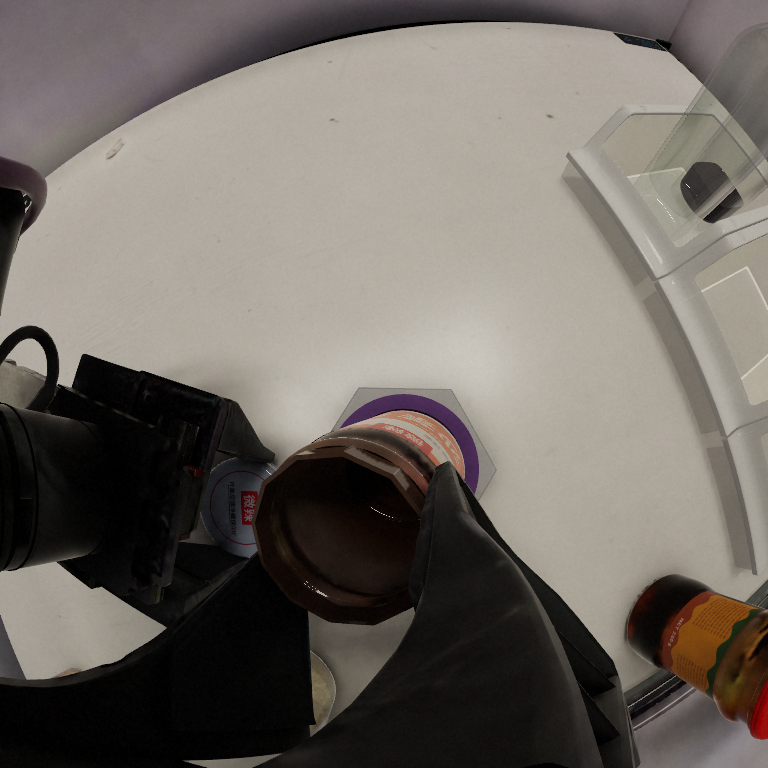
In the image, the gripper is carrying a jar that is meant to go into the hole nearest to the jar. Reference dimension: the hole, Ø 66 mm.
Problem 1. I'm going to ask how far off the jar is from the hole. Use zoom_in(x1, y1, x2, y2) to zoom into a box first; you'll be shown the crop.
zoom_in(310, 360, 570, 620)
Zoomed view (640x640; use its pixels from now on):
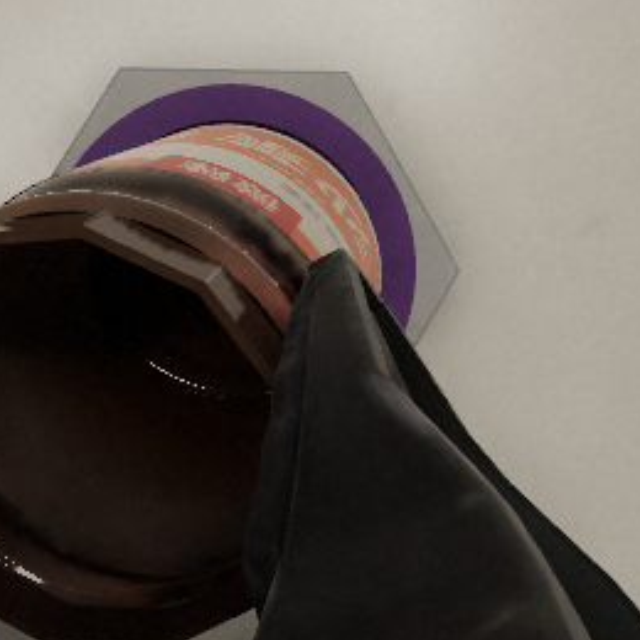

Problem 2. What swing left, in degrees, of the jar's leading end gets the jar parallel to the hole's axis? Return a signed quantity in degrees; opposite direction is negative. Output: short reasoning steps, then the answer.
Leading end at [233, 269]
50 mm back along its center line: [170, 341]
If it were straight, that would be at [237, 276]
The difference has a component of 67.6 px left
At about 6.38 px/mm, that's 67.6 / 6.38 = 10.6 mm
Its tail end leans asin(10.6 / 50) = 12° that way, so its leading end points right
=> +12

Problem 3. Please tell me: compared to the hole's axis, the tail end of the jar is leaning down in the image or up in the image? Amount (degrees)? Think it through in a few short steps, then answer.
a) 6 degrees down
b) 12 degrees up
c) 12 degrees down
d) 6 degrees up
Leading end at [233, 269]
50 mm back along its center line: [170, 341]
If it were straight, that would be at [237, 276]
The difference has a component of 65.5 px down in the image
At about 6.29 px/mm, that's 65.5 / 6.29 = 10.4 mm
Its tail end leans asin(10.4 / 50) = 12° that way, so its leading end points up in the image
=> c

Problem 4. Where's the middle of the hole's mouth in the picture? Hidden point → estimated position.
[229, 269]

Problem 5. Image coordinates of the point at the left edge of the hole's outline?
[78, 269]

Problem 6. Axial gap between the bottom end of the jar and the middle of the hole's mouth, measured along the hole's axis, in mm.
Can't tell exactly from nearly end-on: roughly 4 to 26 mm. A look from the side would help.

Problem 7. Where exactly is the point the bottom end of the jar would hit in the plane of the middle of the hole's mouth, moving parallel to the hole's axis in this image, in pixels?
[233, 269]
